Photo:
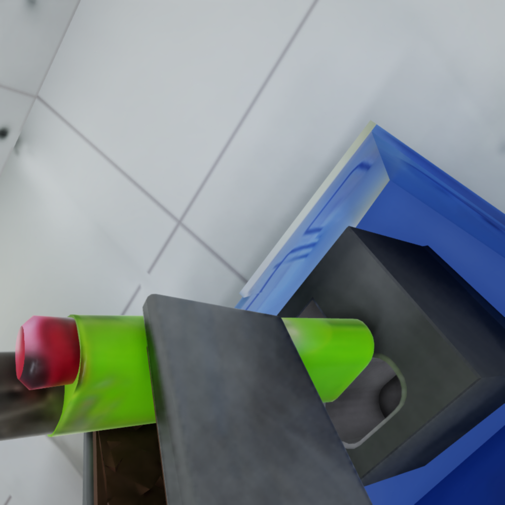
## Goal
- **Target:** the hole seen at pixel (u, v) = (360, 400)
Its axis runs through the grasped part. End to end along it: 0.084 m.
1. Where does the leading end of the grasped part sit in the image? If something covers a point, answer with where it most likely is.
(342, 359)

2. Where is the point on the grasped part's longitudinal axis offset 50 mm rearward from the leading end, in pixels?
(171, 368)

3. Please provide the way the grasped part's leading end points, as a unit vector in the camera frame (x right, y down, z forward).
[0.79, 0.11, 0.61]

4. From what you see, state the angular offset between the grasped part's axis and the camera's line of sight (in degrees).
41°

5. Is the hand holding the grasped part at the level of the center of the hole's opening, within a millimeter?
no

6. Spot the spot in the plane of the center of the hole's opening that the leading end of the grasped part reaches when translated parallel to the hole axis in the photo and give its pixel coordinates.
(359, 358)

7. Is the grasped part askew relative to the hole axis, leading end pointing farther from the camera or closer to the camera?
closer

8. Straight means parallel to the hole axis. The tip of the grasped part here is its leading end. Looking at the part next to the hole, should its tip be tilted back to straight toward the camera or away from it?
Its tip should be tilted back away from the camera.

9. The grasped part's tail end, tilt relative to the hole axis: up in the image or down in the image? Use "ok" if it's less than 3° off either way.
ok
